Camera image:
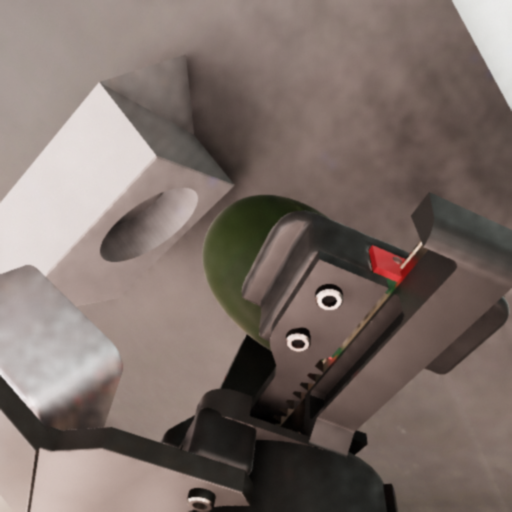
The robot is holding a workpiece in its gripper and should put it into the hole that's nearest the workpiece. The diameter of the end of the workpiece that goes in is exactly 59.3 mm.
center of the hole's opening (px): [151, 226]
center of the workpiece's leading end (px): [217, 219]
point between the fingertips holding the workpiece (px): [295, 273]
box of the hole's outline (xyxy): [100, 188, 197, 261]
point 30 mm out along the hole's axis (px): [182, 268]
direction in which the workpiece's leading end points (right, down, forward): [-0.77, -0.62, 0.15]
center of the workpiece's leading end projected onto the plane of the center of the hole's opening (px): [183, 175]
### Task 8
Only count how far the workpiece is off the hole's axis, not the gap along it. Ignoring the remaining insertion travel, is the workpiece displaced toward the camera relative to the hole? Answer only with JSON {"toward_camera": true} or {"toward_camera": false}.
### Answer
{"toward_camera": true}
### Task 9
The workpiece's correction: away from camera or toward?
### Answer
Away from the camera.
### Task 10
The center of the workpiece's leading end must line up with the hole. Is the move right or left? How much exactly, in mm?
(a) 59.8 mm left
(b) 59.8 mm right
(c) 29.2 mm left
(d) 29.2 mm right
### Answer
c
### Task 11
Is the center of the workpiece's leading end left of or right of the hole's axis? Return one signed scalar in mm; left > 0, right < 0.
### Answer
-29.2
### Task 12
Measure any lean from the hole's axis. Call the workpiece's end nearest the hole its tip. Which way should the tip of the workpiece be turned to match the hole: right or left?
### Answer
Right
